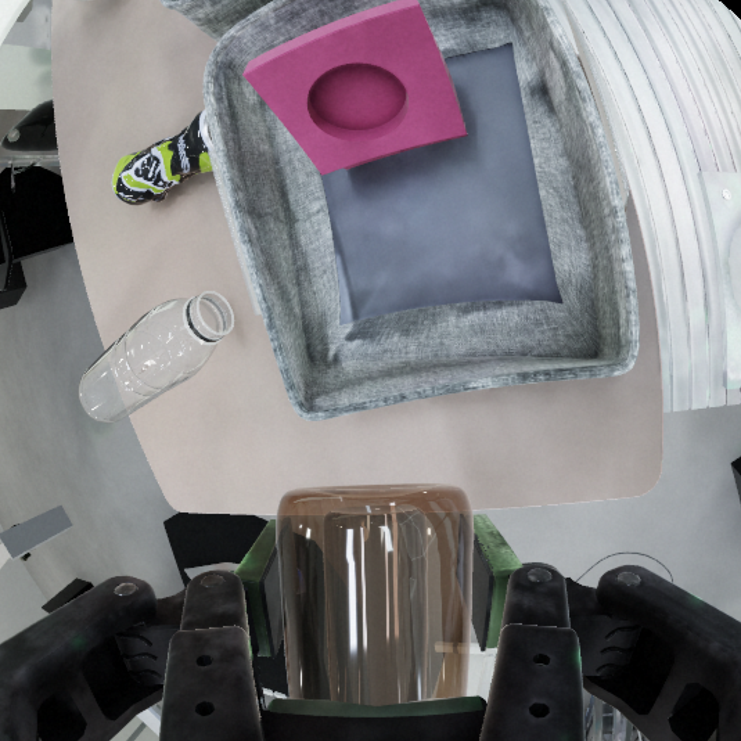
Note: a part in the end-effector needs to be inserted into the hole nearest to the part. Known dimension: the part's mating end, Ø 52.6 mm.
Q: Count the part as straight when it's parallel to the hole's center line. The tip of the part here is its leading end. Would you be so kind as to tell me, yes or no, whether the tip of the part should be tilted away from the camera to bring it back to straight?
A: Yes
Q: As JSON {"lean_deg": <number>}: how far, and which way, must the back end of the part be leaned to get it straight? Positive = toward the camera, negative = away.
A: {"lean_deg": 6.5}
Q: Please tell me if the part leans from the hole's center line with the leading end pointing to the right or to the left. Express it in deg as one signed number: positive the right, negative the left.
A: -1.4
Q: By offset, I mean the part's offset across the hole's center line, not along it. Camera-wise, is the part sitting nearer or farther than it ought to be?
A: nearer
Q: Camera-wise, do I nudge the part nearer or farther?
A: farther
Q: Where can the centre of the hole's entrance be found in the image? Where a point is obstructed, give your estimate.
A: [357, 104]
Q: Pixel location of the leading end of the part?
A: [373, 485]
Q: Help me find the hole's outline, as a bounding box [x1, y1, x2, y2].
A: [306, 63, 408, 141]
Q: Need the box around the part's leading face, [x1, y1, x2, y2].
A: [284, 482, 462, 489]
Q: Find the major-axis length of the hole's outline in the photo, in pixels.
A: 101 px
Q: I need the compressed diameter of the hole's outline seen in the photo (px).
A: 78 px
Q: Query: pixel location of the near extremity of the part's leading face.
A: [375, 488]
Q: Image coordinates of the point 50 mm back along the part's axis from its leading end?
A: [377, 658]
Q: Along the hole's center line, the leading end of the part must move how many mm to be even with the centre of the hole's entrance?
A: 197.7 mm
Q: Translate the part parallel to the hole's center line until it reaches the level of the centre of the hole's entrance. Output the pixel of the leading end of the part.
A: [363, 88]
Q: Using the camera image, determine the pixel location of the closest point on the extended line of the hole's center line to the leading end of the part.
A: [362, 489]
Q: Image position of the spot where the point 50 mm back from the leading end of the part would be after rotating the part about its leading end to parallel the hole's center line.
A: [373, 666]
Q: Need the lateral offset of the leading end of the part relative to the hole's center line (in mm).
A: 11.3 mm
